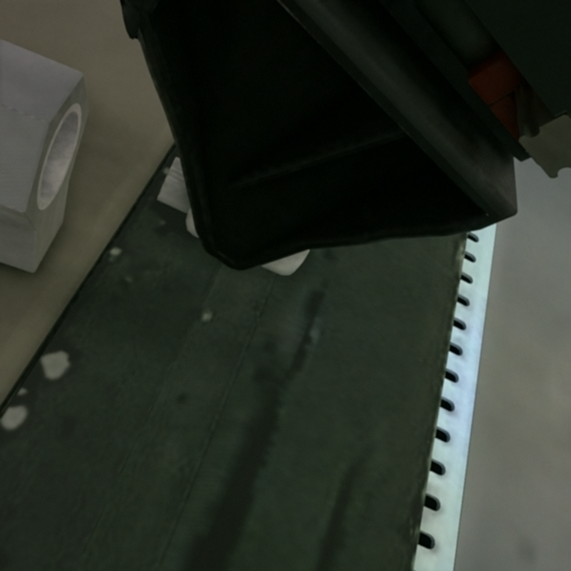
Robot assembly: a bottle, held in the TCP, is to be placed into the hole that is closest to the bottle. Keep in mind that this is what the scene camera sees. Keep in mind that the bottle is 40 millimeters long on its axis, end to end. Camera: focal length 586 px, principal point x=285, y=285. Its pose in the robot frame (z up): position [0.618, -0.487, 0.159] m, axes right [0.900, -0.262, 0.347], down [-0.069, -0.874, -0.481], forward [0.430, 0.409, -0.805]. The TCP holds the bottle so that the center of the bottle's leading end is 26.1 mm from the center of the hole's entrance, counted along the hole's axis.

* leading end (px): x=166, y=178
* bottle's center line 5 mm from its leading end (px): x=184, y=187
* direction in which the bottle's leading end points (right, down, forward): [-0.88, -0.39, -0.28]
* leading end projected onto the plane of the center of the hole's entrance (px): x=63, y=138
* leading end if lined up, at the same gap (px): x=161, y=195
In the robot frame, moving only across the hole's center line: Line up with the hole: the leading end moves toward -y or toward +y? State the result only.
-y
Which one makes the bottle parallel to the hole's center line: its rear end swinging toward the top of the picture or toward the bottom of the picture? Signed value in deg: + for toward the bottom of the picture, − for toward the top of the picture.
-4.7
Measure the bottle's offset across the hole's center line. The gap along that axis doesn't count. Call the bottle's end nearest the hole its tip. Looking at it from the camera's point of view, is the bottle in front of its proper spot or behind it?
front
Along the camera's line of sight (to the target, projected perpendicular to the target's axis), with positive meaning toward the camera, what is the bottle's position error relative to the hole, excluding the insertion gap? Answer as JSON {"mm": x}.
{"mm": 2.7}
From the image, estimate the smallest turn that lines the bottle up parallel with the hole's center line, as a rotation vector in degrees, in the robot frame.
[-3, -6, 1]
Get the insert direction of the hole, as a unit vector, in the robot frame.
[-0.89, 0.45, 0.00]
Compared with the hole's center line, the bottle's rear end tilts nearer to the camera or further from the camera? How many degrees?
4.4° further
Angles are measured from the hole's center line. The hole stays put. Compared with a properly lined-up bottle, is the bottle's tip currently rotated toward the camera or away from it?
The tip is rotated 4.4° toward the camera.
